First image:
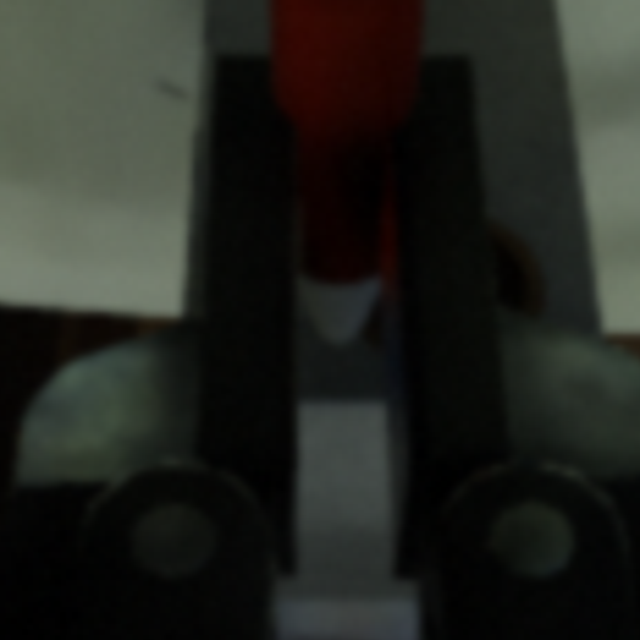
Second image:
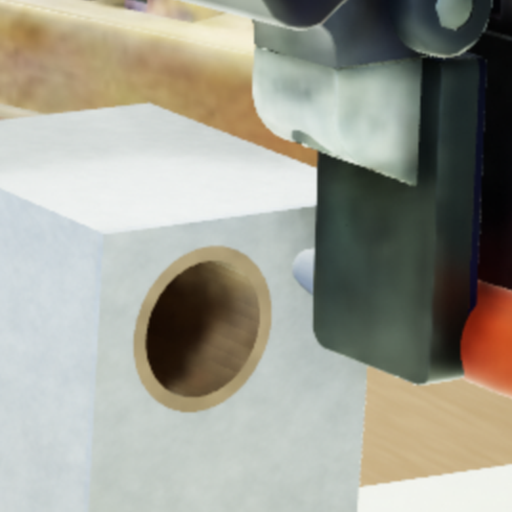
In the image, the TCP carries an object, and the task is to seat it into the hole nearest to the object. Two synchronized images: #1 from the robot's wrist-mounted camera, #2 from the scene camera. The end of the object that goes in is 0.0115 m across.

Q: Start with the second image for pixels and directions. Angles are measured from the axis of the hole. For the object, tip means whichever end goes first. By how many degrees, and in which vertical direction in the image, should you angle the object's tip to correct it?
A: 2° up

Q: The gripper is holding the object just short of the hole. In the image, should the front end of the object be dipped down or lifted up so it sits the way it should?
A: up

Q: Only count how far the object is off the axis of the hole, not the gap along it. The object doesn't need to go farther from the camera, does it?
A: No, it doesn't.

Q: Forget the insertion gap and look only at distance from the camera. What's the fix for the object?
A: Move it toward the camera.

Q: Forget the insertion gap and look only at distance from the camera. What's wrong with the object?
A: Too far from the camera.

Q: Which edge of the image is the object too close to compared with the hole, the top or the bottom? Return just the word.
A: top

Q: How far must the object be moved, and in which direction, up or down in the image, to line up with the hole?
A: 12 mm down

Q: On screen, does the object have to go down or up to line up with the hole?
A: Down
